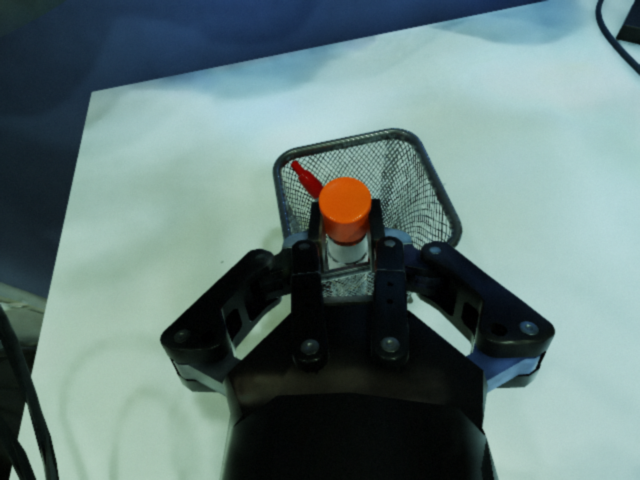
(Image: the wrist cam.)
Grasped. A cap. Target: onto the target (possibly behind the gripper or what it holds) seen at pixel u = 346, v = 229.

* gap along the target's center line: 9.9 mm
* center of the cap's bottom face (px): (346, 220)
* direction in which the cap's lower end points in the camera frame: [0.09, 0.38, 0.92]
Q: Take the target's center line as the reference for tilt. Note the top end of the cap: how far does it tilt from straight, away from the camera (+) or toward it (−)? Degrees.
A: -10°
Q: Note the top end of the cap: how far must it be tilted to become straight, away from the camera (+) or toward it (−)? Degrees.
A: 10°
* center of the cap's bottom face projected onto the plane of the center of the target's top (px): (346, 230)
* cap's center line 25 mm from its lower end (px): (344, 199)
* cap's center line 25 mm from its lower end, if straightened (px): (345, 191)
